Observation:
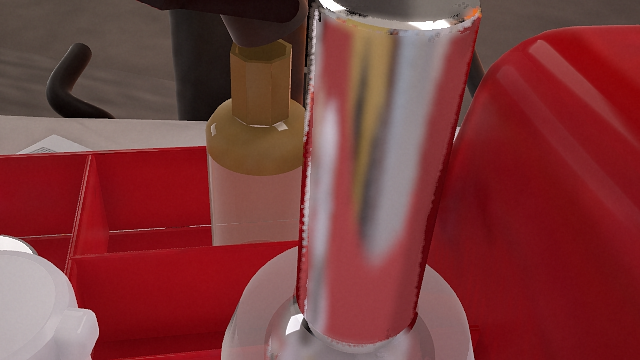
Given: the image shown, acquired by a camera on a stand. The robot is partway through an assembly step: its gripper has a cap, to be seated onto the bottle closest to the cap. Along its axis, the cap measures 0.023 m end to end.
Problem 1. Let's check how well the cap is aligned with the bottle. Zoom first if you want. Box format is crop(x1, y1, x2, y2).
crop(190, 0, 350, 160)
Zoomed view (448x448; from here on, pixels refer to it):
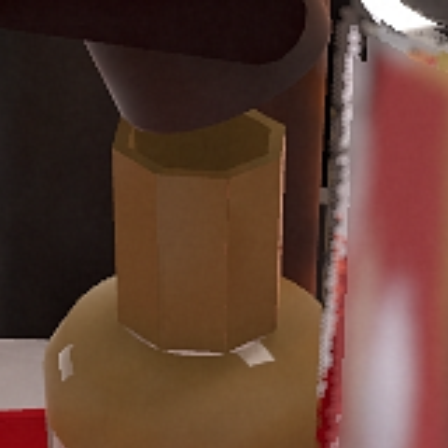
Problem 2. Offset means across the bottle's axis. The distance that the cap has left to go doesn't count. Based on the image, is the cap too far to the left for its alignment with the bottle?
No
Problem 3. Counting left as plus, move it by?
2.8 mm
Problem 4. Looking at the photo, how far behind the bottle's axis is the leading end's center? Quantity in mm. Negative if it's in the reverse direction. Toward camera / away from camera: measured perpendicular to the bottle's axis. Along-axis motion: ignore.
0.3
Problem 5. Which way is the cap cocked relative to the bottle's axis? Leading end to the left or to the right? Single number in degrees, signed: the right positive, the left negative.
24
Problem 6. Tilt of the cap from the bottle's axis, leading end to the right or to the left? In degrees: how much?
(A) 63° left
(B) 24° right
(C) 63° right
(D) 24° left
B
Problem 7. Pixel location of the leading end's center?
(228, 72)
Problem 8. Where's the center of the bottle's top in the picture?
(198, 136)
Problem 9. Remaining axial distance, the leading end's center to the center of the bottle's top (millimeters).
6.7 mm
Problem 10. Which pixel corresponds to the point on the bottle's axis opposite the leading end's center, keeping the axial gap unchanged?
(199, 73)
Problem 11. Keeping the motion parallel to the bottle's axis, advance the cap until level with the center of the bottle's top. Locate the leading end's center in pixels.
(227, 136)
